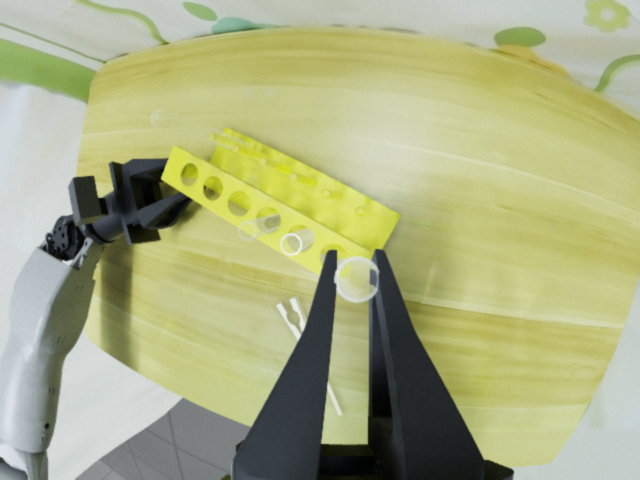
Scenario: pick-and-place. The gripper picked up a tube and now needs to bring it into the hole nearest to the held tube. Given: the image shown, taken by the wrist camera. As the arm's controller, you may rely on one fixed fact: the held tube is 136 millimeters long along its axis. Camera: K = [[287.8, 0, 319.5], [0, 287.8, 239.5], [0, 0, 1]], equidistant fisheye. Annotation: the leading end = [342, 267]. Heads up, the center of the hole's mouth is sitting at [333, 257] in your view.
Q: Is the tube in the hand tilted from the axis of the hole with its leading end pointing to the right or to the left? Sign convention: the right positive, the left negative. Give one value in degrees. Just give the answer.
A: -9.6

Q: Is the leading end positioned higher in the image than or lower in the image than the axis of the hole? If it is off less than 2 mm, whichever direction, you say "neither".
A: Lower

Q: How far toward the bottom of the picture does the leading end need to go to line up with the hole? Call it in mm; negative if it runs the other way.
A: -6

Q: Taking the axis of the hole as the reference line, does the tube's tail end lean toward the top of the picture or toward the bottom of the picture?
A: Up

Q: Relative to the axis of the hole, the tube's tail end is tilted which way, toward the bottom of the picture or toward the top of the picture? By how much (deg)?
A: 11.2° up

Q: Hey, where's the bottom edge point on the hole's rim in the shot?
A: [333, 271]

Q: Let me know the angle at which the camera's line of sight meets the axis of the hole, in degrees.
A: 14.2

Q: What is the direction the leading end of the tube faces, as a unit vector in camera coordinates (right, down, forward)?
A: [0.04, 0.07, 1.00]

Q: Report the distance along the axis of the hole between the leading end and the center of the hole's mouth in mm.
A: Can't tell exactly when looking along the axis: roughly 3 to 28 mm. A look from the side would help.

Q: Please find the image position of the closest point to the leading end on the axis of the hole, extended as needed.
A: [331, 259]

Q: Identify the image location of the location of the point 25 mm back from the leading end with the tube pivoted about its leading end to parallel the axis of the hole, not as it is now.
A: [337, 275]

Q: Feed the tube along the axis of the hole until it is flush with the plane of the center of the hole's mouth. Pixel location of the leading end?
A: [343, 265]
